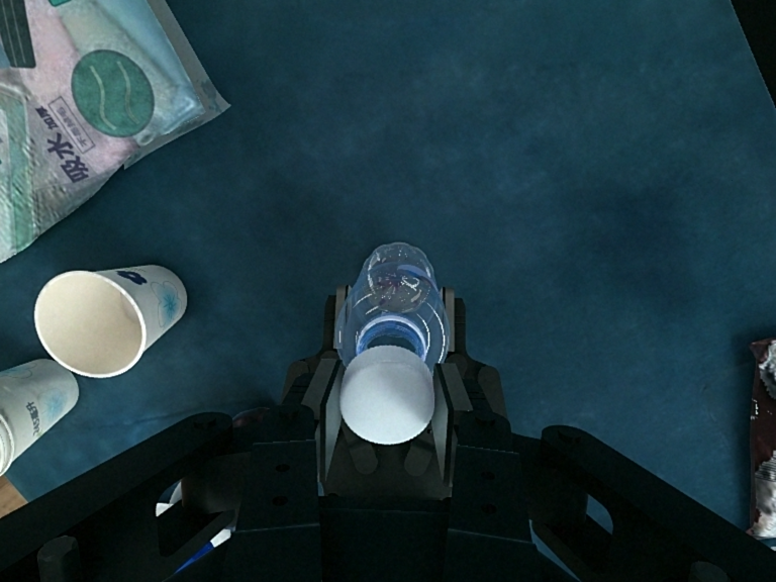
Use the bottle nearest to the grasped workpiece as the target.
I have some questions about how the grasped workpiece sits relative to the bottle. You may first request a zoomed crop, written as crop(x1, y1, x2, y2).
crop(300, 300, 480, 480)
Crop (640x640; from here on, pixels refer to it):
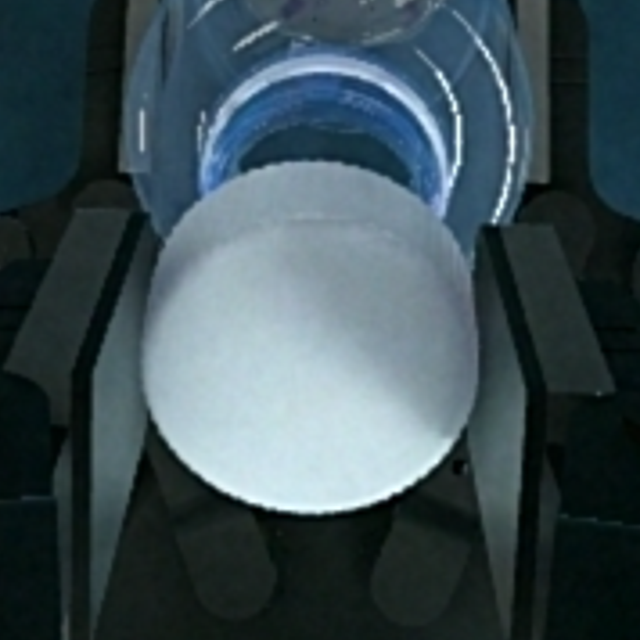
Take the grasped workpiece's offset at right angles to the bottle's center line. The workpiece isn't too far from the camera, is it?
No, it isn't.
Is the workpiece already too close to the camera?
Yes
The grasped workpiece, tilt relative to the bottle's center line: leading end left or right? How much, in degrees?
1 degree left
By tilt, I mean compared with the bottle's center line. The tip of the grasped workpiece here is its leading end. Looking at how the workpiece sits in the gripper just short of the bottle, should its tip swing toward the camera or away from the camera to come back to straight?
Its tip should swing 5° away from the camera.
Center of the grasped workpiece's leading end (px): x=312, y=307
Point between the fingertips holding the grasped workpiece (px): x=310, y=343
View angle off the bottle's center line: 22 degrees
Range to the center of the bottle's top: 20.0 cm
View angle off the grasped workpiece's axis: 30 degrees
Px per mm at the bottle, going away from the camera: 7.9
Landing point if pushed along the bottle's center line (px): x=324, y=178
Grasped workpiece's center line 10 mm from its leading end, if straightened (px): x=307, y=354
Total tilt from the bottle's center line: 5 degrees
